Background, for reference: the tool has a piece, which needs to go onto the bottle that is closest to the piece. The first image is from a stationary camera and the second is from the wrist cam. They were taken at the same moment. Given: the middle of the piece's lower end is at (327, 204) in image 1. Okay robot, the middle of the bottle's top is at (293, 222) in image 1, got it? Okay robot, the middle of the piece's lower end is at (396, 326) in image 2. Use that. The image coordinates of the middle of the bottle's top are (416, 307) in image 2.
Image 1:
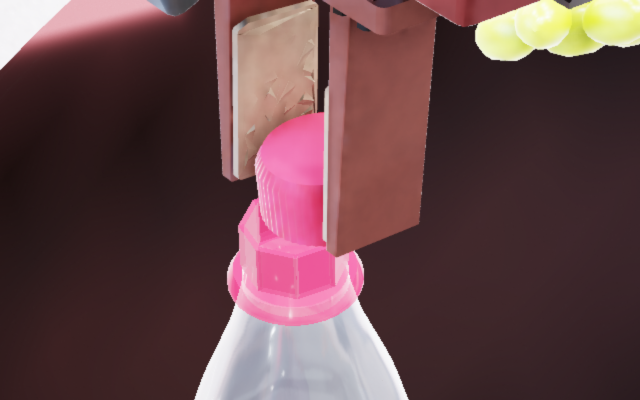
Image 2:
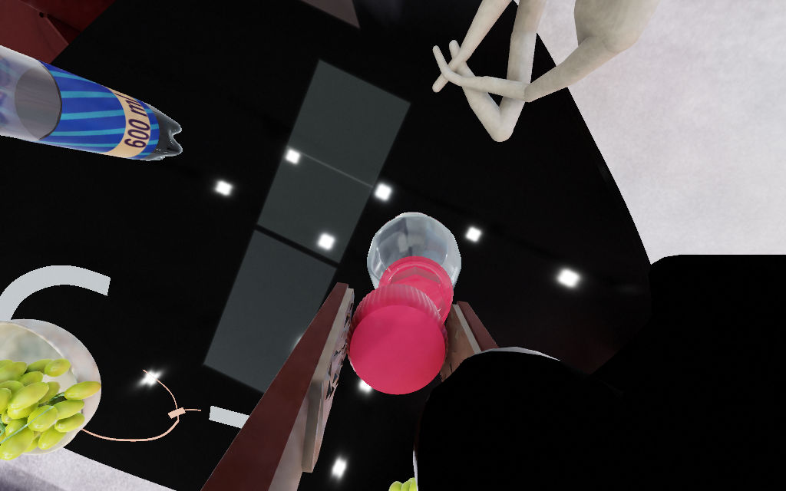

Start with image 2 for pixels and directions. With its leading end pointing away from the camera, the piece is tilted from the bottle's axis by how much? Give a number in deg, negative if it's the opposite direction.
1
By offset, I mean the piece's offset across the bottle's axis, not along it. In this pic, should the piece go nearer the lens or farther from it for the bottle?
Nearer
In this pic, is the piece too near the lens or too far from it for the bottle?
Too far
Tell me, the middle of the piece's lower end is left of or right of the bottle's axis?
left
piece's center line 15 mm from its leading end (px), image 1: (321, 151)
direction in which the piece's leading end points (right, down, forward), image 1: [0.09, 0.79, 0.61]
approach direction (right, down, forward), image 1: [0.03, 0.76, 0.64]
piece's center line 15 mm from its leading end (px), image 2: (397, 349)
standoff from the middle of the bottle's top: 6.4 mm
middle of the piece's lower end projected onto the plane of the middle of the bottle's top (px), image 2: (397, 318)
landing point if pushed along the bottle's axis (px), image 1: (327, 225)
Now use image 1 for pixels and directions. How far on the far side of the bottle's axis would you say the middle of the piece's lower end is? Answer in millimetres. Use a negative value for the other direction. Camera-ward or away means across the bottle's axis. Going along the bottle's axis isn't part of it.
-1.6
